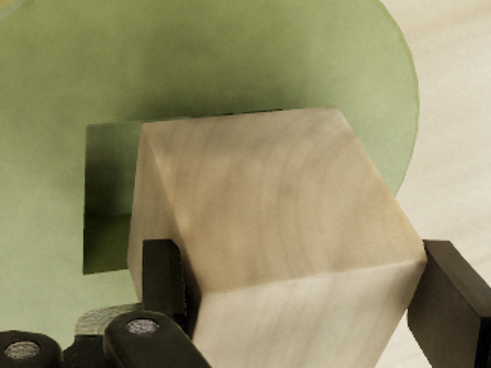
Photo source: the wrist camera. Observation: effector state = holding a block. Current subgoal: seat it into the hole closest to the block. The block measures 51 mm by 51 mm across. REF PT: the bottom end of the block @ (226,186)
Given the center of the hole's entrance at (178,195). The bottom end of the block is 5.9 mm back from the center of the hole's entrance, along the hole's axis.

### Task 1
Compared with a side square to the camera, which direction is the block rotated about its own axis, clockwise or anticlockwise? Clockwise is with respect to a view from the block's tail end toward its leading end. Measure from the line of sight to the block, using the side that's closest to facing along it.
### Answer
clockwise

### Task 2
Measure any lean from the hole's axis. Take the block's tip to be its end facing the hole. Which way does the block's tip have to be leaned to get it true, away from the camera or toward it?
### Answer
Away

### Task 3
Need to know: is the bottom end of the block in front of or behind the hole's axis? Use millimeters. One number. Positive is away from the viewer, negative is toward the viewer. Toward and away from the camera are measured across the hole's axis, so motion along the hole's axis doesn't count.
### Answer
-1.1

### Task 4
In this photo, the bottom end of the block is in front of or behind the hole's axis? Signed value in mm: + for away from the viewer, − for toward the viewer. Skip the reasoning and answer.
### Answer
-1.1

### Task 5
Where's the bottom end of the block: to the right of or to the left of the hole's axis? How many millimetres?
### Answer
right, 12.6 mm

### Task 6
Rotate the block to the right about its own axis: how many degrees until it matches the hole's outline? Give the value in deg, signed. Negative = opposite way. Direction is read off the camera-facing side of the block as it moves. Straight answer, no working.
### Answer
1

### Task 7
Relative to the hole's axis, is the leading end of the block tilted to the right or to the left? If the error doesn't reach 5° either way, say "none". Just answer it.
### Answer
none

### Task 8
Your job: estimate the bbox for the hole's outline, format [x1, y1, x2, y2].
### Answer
[82, 108, 283, 275]

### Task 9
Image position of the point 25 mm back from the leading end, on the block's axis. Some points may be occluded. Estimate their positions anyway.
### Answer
(257,258)

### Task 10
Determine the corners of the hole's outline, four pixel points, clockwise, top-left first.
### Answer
(86,124), (283,108), (252,252), (82,275)

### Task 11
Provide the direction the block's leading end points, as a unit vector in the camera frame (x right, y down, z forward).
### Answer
[-0.27, -0.71, 0.65]

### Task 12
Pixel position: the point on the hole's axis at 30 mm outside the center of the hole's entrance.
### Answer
(212,273)

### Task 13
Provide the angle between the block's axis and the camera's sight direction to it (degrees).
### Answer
50°

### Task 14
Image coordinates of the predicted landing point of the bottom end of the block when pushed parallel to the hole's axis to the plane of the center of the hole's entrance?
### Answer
(219,173)

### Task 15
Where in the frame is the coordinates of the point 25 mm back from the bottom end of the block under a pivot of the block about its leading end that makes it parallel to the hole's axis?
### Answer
(259,251)
